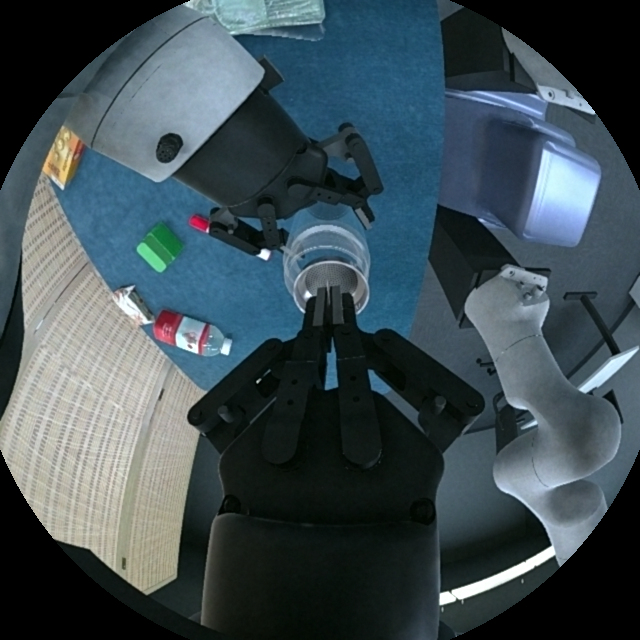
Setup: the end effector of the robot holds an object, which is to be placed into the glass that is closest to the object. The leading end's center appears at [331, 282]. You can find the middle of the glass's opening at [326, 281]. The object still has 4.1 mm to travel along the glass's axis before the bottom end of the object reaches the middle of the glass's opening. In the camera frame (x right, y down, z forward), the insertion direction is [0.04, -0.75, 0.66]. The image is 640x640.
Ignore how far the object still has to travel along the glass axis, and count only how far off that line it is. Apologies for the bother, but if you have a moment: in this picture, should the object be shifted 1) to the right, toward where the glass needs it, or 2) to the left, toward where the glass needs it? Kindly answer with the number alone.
2
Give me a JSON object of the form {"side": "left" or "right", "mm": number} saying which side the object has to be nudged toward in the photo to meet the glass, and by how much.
{"side": "left", "mm": 3.8}
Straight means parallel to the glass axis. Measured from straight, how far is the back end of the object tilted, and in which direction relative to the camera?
6°, toward the camera
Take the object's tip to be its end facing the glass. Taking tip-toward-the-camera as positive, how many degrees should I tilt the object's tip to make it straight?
6 degrees
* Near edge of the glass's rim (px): [326, 248]
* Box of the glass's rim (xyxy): [288, 249, 363, 307]
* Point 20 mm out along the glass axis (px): [325, 300]
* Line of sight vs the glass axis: 40°
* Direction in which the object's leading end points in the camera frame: [0.05, -0.68, 0.73]
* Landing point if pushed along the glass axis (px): [331, 278]
